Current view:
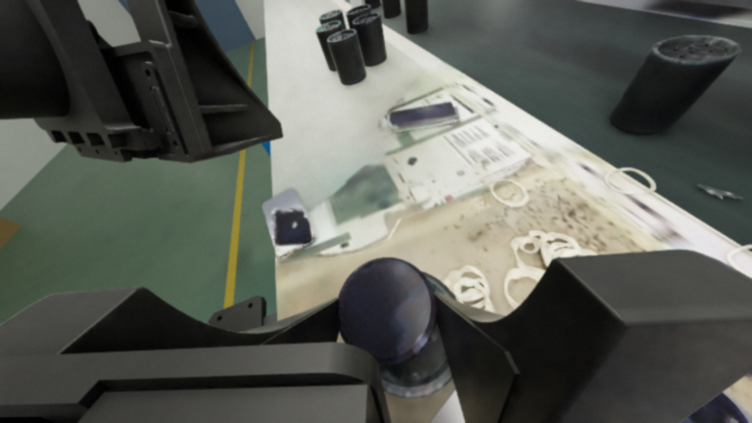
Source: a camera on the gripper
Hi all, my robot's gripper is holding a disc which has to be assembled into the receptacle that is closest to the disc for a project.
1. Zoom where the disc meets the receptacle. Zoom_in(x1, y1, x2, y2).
zoom_in(280, 173, 530, 423)
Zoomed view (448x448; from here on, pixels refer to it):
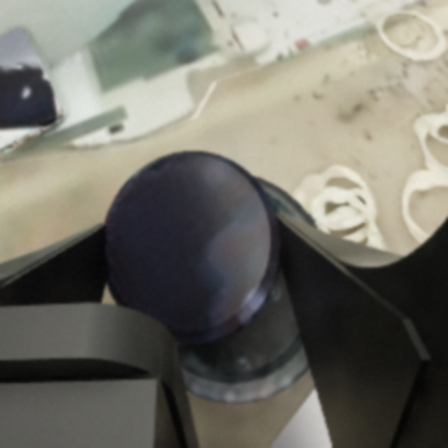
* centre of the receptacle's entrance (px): (223, 269)
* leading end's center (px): (192, 243)
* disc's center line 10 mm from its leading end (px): (187, 235)
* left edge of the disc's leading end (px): (112, 247)
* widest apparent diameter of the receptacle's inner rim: 201 px
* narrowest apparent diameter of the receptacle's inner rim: 180 px
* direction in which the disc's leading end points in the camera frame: [0.23, 0.57, 0.79]
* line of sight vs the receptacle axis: 12 degrees
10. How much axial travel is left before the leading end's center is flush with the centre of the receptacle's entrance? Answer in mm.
Can't tell exactly from nearly end-on: about 0 to 13 mm. A look from the side would help.
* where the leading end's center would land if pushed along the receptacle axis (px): (197, 249)
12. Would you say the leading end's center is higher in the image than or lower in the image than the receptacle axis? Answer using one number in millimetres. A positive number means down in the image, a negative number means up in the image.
-7.1
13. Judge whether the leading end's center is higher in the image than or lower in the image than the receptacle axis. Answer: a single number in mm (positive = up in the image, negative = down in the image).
7.1
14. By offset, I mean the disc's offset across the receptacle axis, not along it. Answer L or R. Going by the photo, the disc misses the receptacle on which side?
L
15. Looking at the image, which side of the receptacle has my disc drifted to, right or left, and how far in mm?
Left, 9.1 mm
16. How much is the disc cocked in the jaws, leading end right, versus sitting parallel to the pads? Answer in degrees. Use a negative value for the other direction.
6
